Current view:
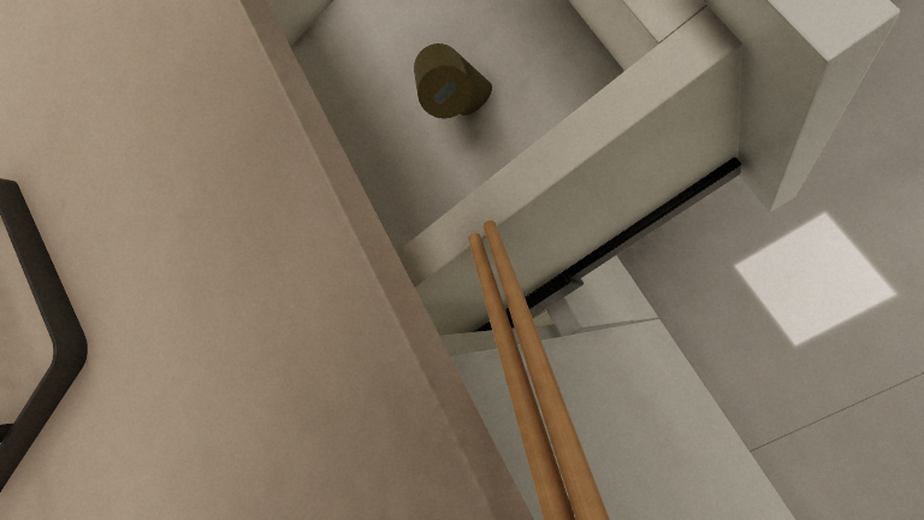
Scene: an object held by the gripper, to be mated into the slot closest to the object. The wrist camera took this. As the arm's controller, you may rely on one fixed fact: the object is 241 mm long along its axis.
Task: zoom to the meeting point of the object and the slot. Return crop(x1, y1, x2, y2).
crop(310, 20, 650, 360)
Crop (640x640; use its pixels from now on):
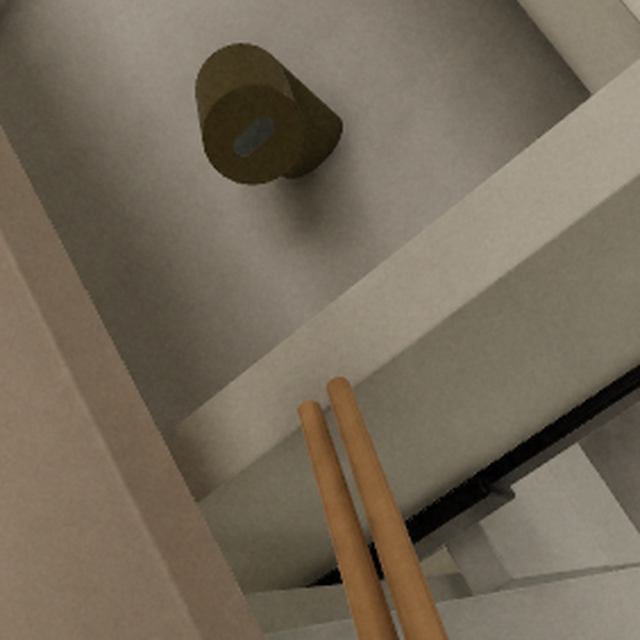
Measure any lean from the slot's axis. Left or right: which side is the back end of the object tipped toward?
Right
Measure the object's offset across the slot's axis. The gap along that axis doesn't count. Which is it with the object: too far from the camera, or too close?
Too far from the camera, 2.1 mm.
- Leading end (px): [322, 396]
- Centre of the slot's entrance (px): [253, 136]
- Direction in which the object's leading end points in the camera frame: [-0.15, -0.61, 0.78]
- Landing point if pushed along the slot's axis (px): [254, 143]
